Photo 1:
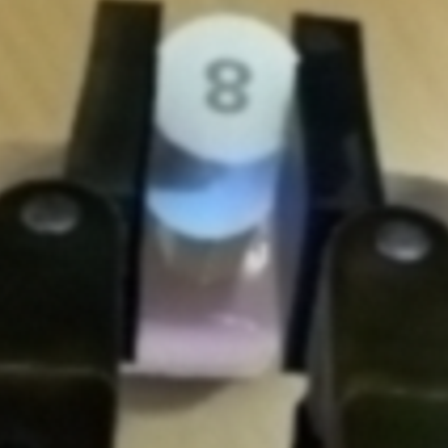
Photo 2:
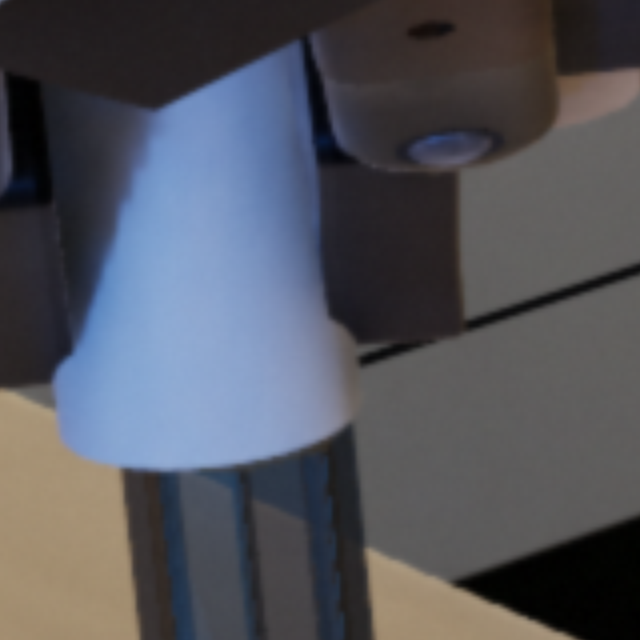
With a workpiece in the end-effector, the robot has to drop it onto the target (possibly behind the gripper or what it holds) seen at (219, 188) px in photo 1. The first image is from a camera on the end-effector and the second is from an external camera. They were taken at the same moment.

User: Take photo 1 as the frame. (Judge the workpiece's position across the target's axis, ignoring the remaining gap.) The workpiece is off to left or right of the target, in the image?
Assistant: Left

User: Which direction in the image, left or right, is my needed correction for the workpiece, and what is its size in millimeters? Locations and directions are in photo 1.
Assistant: Right, 2 mm

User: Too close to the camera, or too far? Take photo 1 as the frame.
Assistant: Too far.
